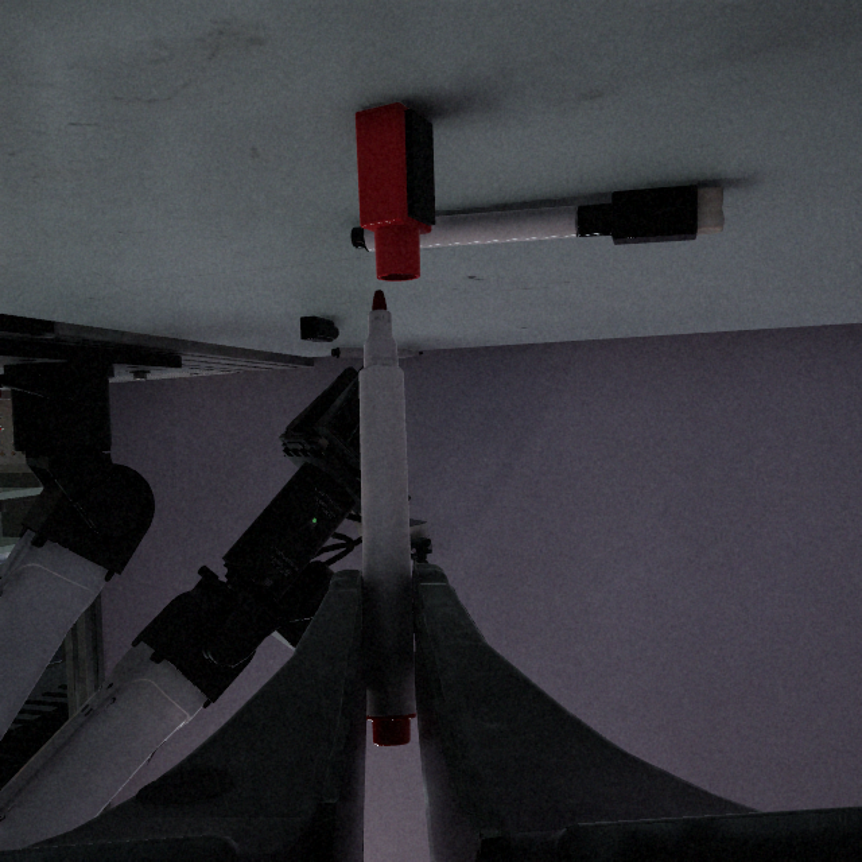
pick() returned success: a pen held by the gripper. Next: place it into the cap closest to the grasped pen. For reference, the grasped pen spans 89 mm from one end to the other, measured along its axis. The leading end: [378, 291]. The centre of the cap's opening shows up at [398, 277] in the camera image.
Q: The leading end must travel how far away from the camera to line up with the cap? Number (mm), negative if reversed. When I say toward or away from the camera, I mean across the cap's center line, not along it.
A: -2

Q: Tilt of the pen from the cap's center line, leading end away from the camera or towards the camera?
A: away

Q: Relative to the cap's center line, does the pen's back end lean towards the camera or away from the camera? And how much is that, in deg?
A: towards, 17 degrees

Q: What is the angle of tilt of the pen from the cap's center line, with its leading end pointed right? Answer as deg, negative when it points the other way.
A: 0

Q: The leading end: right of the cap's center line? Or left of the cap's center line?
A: left

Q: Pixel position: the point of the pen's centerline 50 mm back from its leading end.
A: [386, 527]

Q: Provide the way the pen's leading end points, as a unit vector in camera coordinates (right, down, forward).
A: [-0.05, -0.96, 0.27]

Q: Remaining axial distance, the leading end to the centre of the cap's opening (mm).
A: 2 mm

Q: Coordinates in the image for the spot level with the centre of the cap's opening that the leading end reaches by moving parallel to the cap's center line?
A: [378, 279]
